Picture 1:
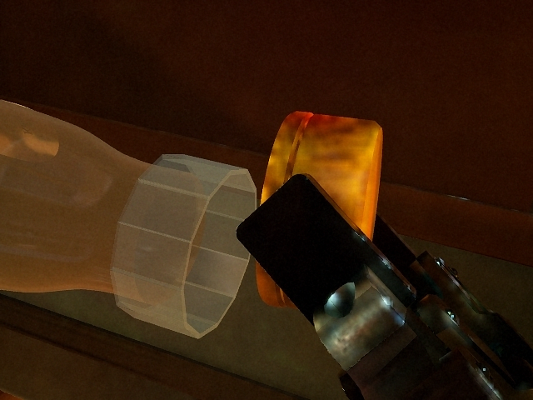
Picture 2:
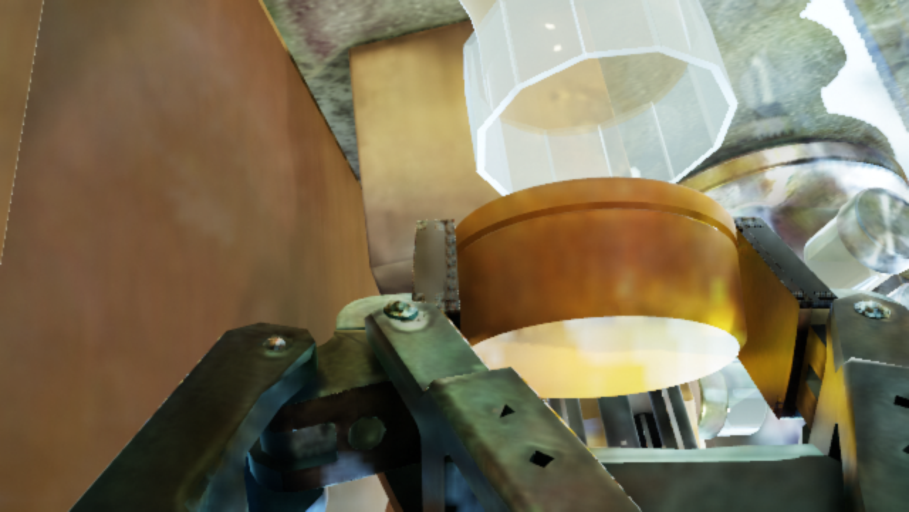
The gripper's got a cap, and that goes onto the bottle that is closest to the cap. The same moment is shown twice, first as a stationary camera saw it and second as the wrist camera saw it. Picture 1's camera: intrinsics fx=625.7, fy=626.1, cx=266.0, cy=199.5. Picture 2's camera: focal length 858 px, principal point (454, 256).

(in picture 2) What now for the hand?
Swing the cap's tail end 7 deg right and 3 deg closer to the camera, pivoting on its leading end. Shift the cap 7 mm right and 14 mm closer to the camera. Then slide it straight on.

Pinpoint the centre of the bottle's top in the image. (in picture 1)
(224, 252)

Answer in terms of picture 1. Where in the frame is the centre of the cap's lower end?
(281, 207)

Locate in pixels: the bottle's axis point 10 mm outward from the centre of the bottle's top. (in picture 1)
(257, 262)

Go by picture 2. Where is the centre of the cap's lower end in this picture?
(587, 243)

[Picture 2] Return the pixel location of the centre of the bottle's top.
(603, 139)

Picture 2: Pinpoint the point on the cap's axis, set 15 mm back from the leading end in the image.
(593, 317)

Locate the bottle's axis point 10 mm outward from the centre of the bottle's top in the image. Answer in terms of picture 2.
(615, 184)

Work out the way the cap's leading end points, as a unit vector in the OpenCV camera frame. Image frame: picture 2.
[-0.01, -0.91, 0.42]

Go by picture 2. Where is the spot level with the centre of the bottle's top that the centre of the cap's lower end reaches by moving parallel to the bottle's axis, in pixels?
(574, 189)

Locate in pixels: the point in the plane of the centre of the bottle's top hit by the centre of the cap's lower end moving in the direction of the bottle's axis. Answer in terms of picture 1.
(239, 197)
